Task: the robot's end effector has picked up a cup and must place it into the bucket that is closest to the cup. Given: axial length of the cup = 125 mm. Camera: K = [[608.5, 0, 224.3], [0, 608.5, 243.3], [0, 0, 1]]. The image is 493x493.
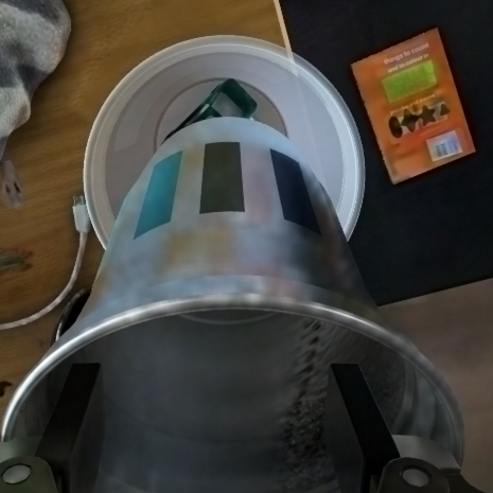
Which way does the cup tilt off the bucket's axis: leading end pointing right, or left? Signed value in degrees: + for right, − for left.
0

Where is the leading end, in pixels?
(226, 194)

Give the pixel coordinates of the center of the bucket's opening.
(224, 183)

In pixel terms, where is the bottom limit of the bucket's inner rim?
(224, 309)

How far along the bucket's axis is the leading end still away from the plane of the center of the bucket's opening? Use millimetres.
Can't tell exactly from nearly end-on: about 15 to 41 mm. A side view would settle it.

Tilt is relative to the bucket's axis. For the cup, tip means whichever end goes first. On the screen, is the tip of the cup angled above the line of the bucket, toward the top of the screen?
Yes

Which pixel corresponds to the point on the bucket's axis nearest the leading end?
(224, 191)

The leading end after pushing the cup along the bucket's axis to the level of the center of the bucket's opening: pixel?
(225, 186)

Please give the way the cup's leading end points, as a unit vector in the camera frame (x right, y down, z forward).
[-0.02, -0.55, 0.84]

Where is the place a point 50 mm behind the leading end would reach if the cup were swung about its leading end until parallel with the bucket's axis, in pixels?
(228, 224)
